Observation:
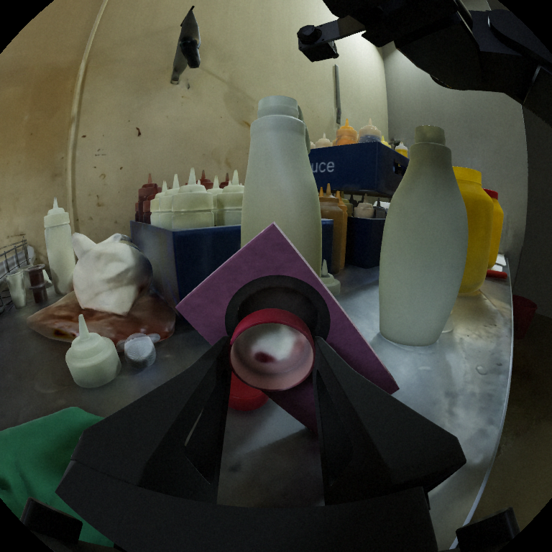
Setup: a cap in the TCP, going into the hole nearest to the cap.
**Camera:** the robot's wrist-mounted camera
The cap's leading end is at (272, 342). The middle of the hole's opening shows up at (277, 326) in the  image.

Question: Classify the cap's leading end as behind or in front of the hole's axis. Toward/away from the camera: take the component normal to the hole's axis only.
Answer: Behind

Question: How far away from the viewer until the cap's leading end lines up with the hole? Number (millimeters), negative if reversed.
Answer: -9

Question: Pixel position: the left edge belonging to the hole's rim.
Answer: (234, 323)

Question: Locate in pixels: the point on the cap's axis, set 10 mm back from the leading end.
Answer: (271, 354)

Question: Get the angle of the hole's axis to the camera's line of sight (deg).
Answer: 29°

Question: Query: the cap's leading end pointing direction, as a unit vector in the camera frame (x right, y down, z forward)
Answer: [0.00, -0.28, 0.96]

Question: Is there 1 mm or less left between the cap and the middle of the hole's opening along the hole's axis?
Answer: Yes

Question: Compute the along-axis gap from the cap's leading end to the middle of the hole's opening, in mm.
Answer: 0 mm

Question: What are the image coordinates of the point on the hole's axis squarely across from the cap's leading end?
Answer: (277, 326)

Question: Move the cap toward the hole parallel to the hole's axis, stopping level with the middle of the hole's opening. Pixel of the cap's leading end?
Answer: (272, 342)
